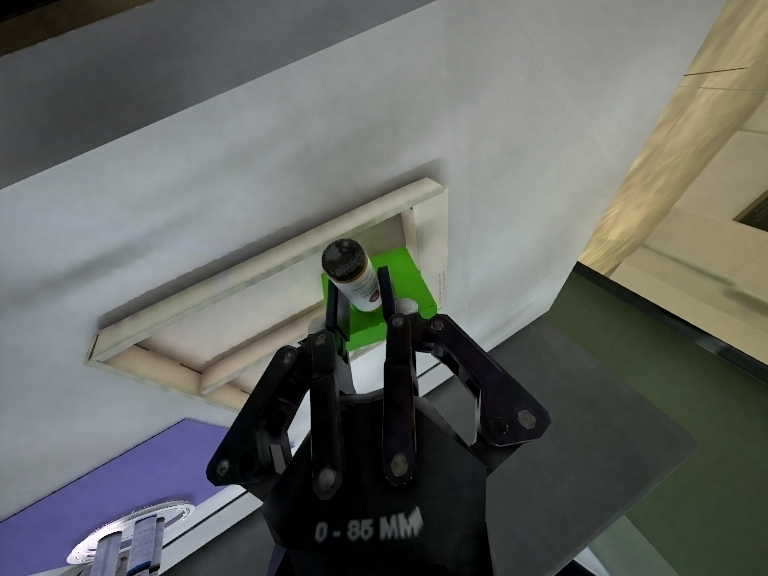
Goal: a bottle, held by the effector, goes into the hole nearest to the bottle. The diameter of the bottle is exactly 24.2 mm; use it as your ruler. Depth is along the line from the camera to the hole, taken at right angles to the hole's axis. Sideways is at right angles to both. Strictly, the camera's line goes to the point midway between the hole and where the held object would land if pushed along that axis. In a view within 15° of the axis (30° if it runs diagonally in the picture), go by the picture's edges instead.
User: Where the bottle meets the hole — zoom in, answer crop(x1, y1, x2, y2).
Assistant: crop(270, 180, 460, 370)
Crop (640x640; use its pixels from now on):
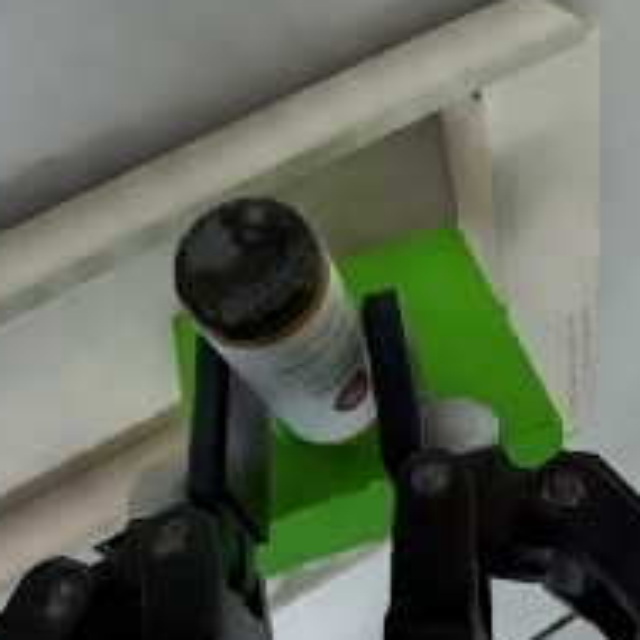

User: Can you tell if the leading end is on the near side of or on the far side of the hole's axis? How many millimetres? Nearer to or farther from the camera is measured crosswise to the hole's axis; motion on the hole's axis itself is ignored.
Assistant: Near side, 10.9 mm

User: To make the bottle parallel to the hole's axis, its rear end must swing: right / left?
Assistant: Right

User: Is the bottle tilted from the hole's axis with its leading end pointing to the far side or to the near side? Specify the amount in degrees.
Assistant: Far side, 16°

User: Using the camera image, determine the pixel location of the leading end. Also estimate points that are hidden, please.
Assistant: (342, 408)

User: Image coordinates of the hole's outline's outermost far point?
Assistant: (308, 359)

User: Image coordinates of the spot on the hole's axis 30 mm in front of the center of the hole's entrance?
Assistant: (290, 318)

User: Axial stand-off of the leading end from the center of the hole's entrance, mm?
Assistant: 7.4 mm

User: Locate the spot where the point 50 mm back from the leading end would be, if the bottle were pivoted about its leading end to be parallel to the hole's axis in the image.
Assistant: (279, 251)

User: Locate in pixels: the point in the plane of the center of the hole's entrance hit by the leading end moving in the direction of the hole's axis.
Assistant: (350, 426)
